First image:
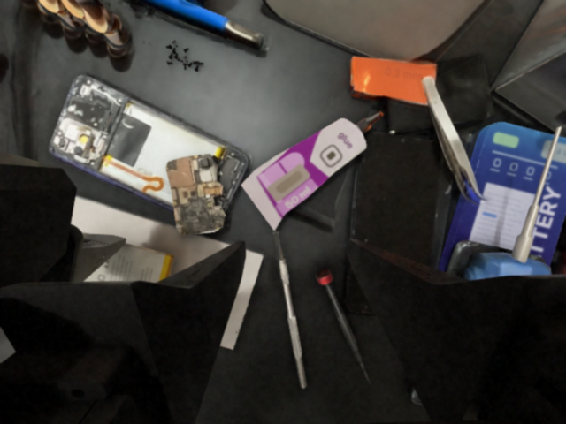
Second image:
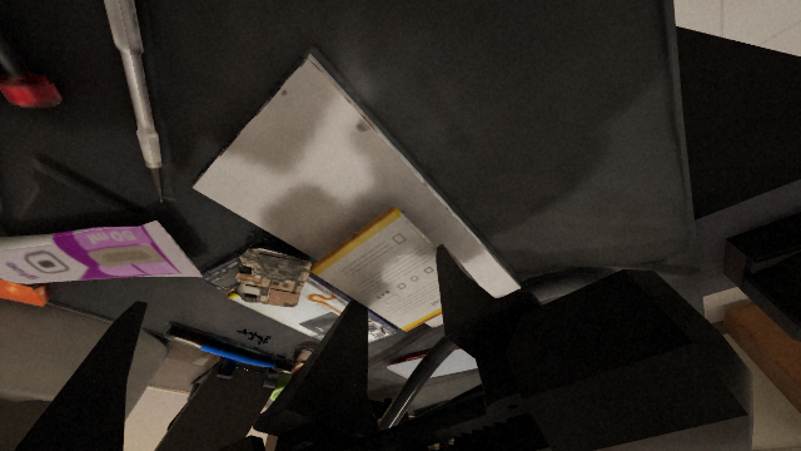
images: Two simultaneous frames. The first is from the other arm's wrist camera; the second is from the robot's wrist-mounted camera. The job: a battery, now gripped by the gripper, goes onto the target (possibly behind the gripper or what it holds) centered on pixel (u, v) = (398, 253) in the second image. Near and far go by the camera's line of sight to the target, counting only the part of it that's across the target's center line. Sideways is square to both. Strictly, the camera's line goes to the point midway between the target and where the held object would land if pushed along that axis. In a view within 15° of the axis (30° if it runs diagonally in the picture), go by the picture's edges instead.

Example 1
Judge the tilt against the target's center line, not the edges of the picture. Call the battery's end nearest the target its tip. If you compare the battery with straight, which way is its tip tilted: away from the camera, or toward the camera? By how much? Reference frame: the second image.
Away from the camera, 7.2 degrees

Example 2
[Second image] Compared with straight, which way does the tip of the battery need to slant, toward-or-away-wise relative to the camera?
Toward the camera

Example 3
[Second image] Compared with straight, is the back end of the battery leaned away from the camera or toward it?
Toward the camera
